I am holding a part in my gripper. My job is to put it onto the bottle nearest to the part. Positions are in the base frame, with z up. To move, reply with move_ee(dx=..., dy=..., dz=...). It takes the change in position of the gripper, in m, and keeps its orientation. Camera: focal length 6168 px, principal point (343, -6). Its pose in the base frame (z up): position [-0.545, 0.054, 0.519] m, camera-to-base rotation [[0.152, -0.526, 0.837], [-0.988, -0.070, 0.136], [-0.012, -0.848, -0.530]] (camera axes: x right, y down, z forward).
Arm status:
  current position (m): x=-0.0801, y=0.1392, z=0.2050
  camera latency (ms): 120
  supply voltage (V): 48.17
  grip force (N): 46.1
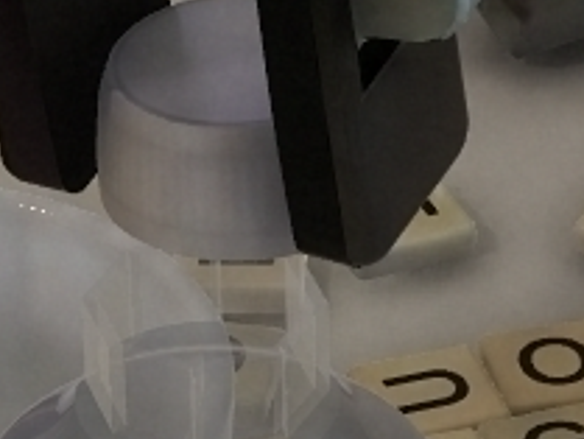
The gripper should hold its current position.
move_ee(dx=0.0000, dy=0.0000, dz=0.0000)
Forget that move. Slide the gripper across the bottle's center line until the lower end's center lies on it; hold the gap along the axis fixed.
move_ee(dx=-0.0067, dy=0.0035, dz=0.0000)
